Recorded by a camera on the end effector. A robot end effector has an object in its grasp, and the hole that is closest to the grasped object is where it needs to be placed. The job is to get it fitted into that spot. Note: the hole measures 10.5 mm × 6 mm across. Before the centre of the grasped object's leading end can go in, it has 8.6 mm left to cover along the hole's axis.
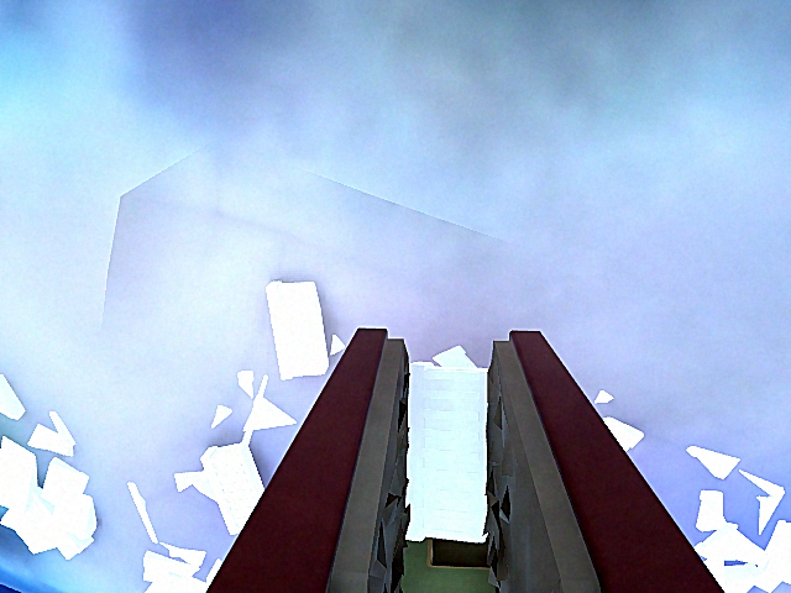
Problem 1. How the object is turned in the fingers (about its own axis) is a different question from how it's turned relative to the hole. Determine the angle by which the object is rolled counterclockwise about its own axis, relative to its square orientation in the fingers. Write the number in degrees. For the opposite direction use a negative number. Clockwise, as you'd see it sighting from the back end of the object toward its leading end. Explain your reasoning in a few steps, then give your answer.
Across its leading end, its midline runs from x=408, y=533 to x=487, y=542
Square in the fingers, that would run from x=406, y=536 to x=487, y=539
So it's rolled about 12° clockwise
=> -12
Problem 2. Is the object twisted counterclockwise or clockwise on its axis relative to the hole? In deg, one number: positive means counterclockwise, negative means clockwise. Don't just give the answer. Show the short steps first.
Across its leading end, its midline runs from x=408, y=533 to x=487, y=542
Matched to the hole, that would run from x=406, y=535 to x=487, y=540
So it's rolled about 11° clockwise
=> -11
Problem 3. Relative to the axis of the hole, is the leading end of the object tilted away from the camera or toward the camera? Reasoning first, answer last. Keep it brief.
If it were straight, the object would be seen about 52° from end-on
It's seen about 71° from end-on
Its back end leans 71 - 52 = 19° away from the camera, so its leading end points toward the camera
=> Toward
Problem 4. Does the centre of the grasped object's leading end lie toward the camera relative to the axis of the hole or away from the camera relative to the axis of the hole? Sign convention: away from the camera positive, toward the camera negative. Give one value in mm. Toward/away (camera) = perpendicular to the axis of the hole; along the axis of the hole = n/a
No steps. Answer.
-8.5
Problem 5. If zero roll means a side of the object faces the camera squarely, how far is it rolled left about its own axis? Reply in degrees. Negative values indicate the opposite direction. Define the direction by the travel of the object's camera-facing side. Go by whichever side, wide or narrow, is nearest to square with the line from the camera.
11
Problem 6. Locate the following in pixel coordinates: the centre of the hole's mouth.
x=469, y=551
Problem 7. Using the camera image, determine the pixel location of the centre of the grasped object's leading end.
x=447, y=537
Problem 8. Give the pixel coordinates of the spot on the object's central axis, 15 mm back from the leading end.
x=448, y=410
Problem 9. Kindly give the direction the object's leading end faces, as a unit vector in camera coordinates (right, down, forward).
[-0.02, 1.00, -0.05]
